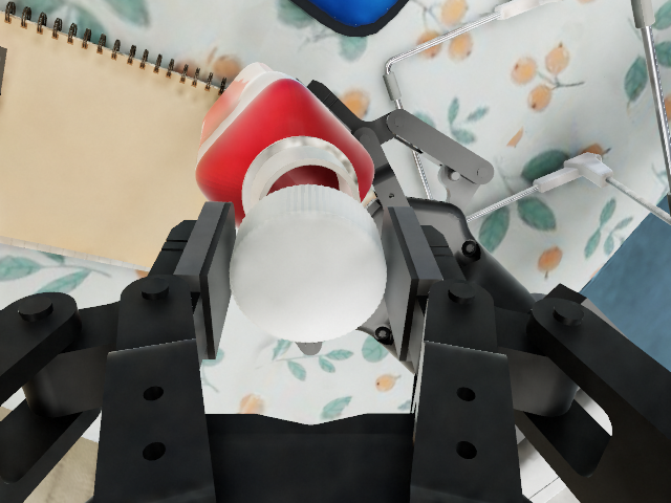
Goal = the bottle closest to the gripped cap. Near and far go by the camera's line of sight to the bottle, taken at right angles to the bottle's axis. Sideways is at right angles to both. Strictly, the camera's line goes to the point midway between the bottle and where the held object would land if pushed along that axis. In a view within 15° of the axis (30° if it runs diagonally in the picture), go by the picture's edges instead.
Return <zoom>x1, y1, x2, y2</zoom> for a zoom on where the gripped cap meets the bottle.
<zoom>170, 100, 470, 400</zoom>
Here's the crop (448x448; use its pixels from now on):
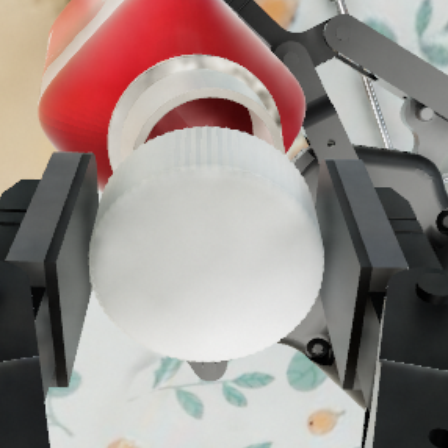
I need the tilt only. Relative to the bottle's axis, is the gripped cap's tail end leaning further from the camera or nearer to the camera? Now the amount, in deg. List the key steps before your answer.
Leading end at (207, 225)
10 mm back along its center line: (207, 253)
If it were straight, that would be at (217, 247)
The difference has a component of 1.9 px further from the camera
At about 5.02 px/mm, that's 1.9 / 5.02 = 0.4 mm
Its tail end leans asin(0.4 / 10) = 2° that way, so its leading end points nearer to the camera
Answer: further, 2°
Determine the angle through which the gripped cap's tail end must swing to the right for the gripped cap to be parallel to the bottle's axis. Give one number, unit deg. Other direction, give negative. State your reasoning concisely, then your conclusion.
Leading end at (207, 225)
10 mm back along its center line: (207, 253)
If it were straight, that would be at (217, 247)
The difference has a component of 12.4 px to the left
At about 5.65 px/mm, that's 12.4 / 5.65 = 2.2 mm
Its tail end leans asin(2.2 / 10) = 13° that way, so its leading end points to the right
Answer: 13
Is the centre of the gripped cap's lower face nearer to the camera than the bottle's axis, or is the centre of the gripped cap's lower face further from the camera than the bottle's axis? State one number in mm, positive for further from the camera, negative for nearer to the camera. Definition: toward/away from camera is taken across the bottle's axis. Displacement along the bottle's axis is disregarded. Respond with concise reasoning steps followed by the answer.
Leading end at (207, 225), bottle at (209, 165)
Gap along the axis ≈ 19.5 mm
Pushed straight on, it lands at (190, 190)
Its miss has a component of 12.9 px further from the camera
Scale that way ≈ 4.4 px/mm
Offset = 12.9 / 4.4 = 2.9 mm
Answer: 2.9
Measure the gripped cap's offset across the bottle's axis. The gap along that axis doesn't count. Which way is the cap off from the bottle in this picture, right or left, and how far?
Left, 5.9 mm
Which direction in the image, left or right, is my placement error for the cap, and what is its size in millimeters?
Left, 5.9 mm
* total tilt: 13°
